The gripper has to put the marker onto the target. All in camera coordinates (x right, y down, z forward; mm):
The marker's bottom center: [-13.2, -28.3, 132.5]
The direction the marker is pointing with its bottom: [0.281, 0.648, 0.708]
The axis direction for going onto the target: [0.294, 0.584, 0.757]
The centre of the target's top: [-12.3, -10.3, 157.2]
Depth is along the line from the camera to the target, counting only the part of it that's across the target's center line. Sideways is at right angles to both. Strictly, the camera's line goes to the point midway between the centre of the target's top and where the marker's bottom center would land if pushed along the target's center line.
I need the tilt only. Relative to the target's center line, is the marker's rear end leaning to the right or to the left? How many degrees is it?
2 degrees right

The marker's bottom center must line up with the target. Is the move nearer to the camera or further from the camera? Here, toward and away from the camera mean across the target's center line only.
further

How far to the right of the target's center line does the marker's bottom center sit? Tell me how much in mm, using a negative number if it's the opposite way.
7.2

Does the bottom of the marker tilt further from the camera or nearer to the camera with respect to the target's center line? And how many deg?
4 degrees nearer
